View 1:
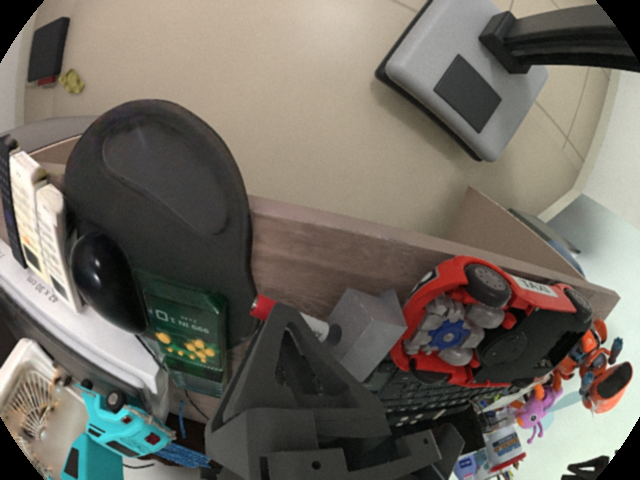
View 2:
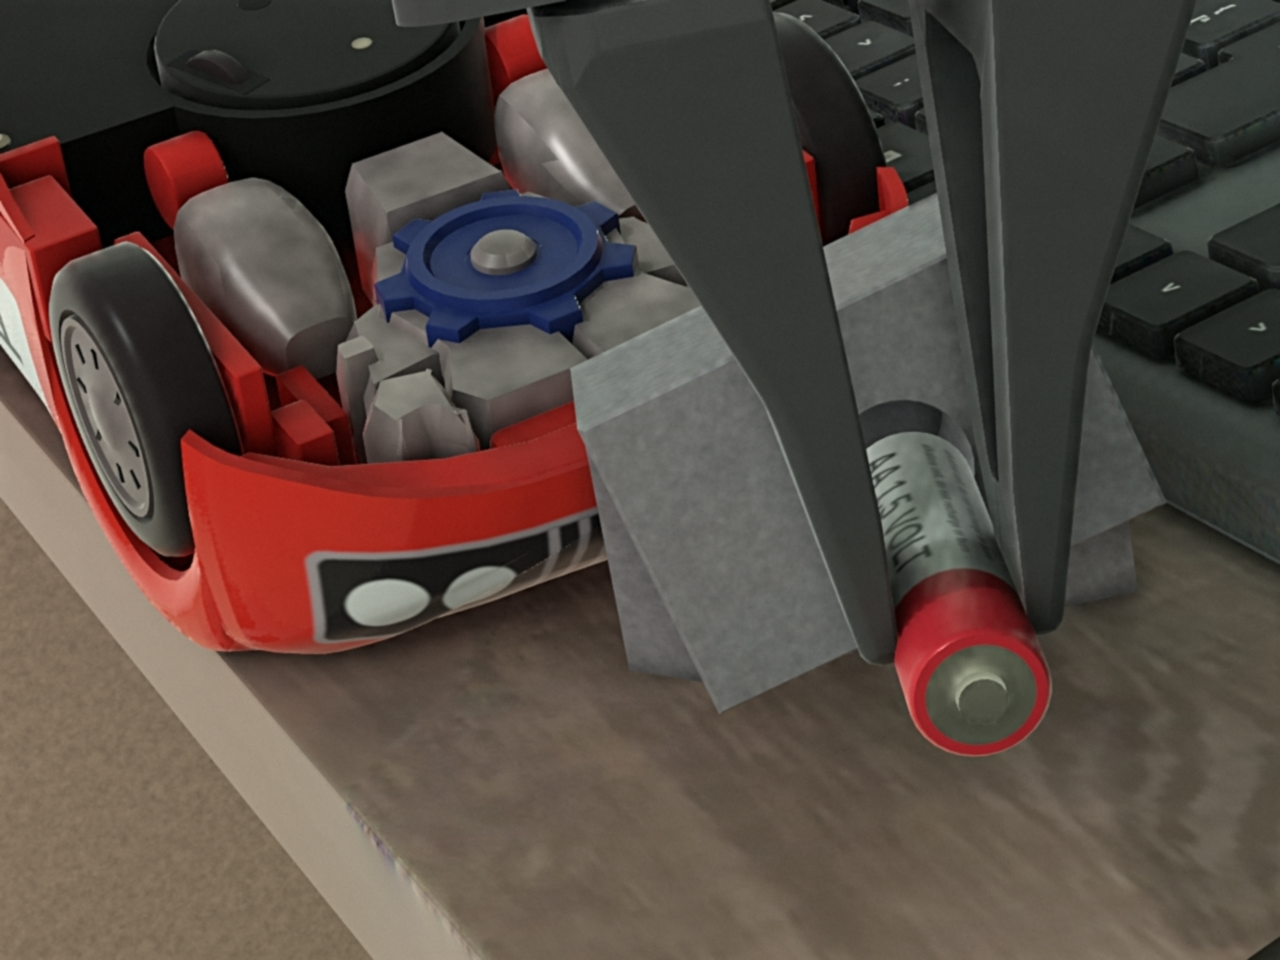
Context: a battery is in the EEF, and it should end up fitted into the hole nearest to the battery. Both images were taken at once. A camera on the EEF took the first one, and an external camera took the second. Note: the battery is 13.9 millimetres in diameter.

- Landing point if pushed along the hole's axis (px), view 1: [334, 335]
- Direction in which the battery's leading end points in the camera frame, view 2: [-0.08, -0.40, 0.91]
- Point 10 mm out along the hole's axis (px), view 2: [911, 492]
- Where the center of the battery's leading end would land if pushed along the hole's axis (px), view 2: [899, 469]
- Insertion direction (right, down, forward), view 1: [0.81, 0.36, 0.46]
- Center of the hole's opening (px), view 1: [334, 335]
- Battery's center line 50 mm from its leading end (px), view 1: [252, 303]

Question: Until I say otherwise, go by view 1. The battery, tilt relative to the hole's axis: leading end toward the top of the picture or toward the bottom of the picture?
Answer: Down

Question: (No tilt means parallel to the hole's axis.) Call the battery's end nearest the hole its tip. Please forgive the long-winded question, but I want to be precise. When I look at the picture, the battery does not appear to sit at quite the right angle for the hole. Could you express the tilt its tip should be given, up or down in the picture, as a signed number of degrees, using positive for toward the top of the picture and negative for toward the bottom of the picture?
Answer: +8.2°
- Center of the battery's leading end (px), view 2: [908, 489]

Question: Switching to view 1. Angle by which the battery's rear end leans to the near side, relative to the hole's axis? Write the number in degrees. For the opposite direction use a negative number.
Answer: -7.1

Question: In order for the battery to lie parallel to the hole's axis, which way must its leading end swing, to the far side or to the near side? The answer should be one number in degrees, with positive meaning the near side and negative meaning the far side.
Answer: -7.1
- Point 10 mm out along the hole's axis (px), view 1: [322, 332]
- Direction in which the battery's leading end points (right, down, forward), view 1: [0.83, 0.47, 0.30]

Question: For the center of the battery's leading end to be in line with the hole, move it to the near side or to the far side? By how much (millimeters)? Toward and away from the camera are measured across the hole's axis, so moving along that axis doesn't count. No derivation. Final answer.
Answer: 0 mm
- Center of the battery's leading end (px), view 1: [323, 333]
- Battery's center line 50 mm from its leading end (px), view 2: [983, 701]
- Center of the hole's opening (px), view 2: [901, 471]
